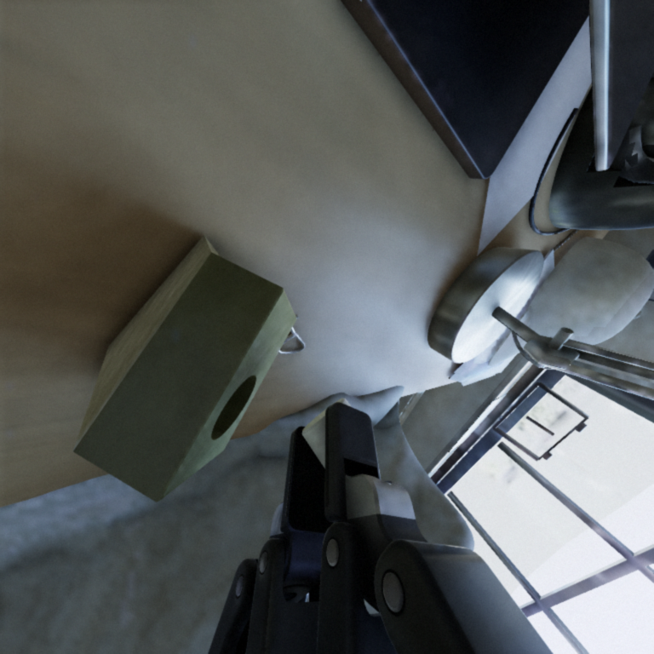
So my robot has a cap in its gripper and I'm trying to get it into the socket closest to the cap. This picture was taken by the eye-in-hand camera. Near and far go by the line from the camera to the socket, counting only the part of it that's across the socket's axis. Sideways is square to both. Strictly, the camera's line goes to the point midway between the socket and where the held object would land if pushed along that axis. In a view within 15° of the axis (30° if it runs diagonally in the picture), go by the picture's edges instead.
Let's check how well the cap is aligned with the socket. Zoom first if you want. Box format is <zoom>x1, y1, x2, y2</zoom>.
<zoom>150, 250, 390, 490</zoom>
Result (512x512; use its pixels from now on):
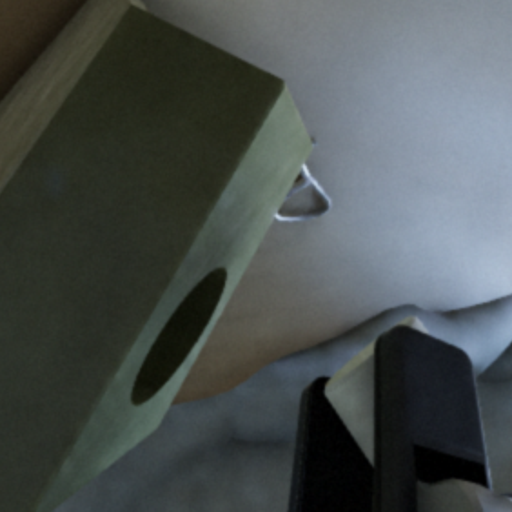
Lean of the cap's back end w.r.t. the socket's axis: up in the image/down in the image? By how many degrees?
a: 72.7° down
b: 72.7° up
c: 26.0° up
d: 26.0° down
d
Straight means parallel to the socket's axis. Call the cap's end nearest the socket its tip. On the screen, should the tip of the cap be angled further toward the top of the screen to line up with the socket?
No
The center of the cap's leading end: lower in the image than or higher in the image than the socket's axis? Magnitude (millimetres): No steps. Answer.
15.1 mm higher
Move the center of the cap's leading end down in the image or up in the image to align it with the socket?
Down
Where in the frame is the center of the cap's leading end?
(369, 349)
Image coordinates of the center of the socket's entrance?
(184, 332)
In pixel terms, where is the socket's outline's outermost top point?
(225, 268)
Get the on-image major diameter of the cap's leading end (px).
120
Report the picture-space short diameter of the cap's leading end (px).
11
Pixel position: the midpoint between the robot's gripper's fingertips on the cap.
(382, 369)
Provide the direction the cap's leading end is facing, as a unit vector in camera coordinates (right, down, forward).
[-0.60, -0.77, 0.20]
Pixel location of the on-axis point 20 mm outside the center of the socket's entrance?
(263, 376)
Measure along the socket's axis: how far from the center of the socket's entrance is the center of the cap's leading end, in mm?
38.3 mm
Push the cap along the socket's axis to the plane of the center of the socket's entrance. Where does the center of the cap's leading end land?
(221, 270)
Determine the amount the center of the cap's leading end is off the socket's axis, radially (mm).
15.1
